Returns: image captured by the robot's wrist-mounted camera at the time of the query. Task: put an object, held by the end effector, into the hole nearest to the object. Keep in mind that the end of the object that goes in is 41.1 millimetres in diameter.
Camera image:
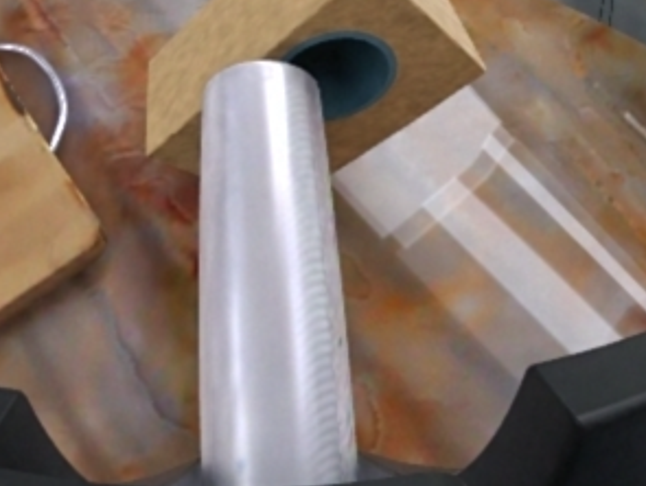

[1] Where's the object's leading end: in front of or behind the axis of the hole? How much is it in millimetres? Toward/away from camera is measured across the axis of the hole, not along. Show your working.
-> Leading end at (261, 95), hole at (334, 80)
Gap along the axis ≈ 3.9 mm
Pushed straight in, it lands at (259, 87)
Its miss has a component of 9.4 px toward the viewer
Scale that way ≈ 1.82 px/mm
Offset = 9.4 / 1.82 = 5.2 mm
Final answer: 5.2 mm in front
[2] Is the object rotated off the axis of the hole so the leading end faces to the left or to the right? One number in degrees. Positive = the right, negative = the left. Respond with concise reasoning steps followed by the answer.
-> Leading end at (261, 95)
50 mm back along its center line: (267, 229)
If it were straight, that would be at (281, 221)
The difference has a component of 16.3 px to the left
At about 3.3 px/mm, that's 16.3 / 3.3 = 4.9 mm
Its tail end leans asin(4.9 / 50) = 6° that way, so its leading end points to the right
Final answer: +6
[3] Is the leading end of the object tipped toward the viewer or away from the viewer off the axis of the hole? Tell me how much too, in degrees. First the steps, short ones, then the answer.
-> Leading end at (261, 95)
50 mm back along its center line: (267, 229)
If it were straight, that would be at (281, 221)
The difference has a component of 6.5 px away from the viewer
At about 1.49 px/mm, that's 6.5 / 1.49 = 4.4 mm
Its tail end leans asin(4.4 / 50) = 5° that way, so its leading end points toward the viewer
Final answer: 5° toward
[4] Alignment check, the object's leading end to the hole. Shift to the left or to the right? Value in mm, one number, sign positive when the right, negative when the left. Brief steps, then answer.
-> Leading end at (261, 95), hole at (334, 80)
Gap along the axis ≈ 3.9 mm
Pushed straight in, it lands at (259, 87)
Its miss has a component of 74.2 px to the left
Scale that way ≈ 2.77 px/mm
Offset = 74.2 / 2.77 = 26.8 mm
Final answer: +26.8
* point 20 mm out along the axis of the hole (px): (346, 123)
